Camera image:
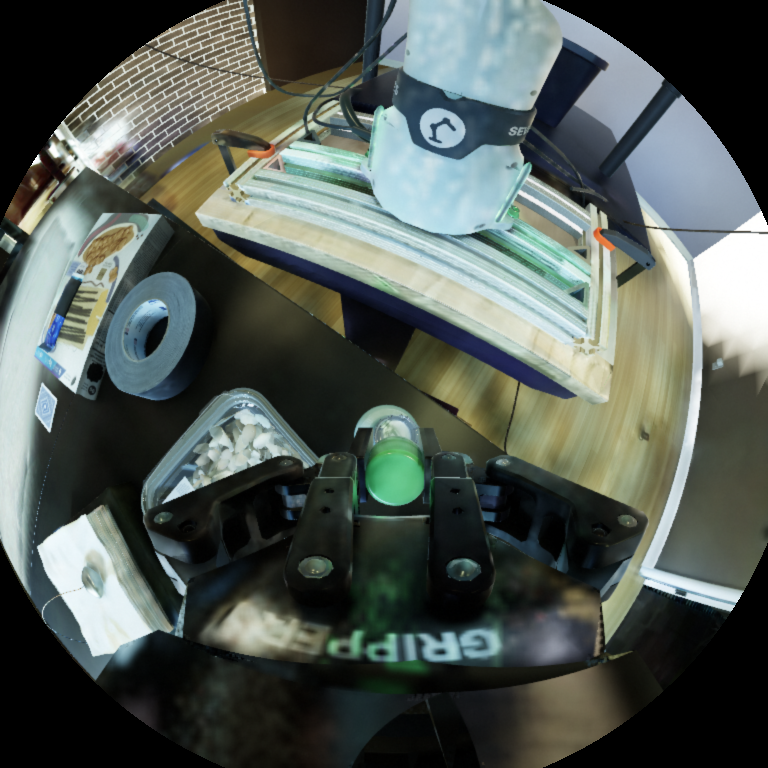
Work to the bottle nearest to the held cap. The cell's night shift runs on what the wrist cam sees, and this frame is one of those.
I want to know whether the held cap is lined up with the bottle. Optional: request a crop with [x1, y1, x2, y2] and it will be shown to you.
[330, 390, 480, 540]
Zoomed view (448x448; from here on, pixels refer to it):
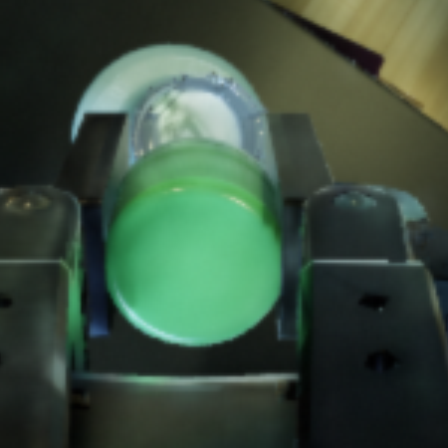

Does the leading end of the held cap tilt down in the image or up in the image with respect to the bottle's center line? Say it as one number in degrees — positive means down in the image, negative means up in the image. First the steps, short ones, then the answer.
Leading end at (196, 215)
20 mm back along its center line: (194, 267)
If it were straight, that would be at (215, 226)
The difference has a component of 41.6 px down in the image
At about 7.52 px/mm, that's 41.6 / 7.52 = 5.5 mm
Its back end leans asin(5.5 / 20) = 16° that way, so its leading end points up in the image
So: -16

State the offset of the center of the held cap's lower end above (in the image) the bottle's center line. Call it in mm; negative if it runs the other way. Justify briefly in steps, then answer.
Leading end at (196, 215), bottle at (210, 136)
Gap along the axis ≈ 7.4 mm
Pushed straight on, it lands at (190, 212)
Its miss has a component of 76.1 px down in the image
Scale that way ≈ 6.13 px/mm
Offset = 76.1 / 6.13 = 12.4 mm
So: -12.4

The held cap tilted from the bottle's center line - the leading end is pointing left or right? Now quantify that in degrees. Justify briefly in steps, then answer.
Leading end at (196, 215)
20 mm back along its center line: (194, 267)
If it were straight, that would be at (215, 226)
The difference has a component of 19.7 px left
At about 7.61 px/mm, that's 19.7 / 7.61 = 2.6 mm
Its back end leans asin(2.6 / 20) = 7° that way, so its leading end points right
So: right, 7°

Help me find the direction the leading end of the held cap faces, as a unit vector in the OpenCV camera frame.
[0.05, -0.08, 1.00]
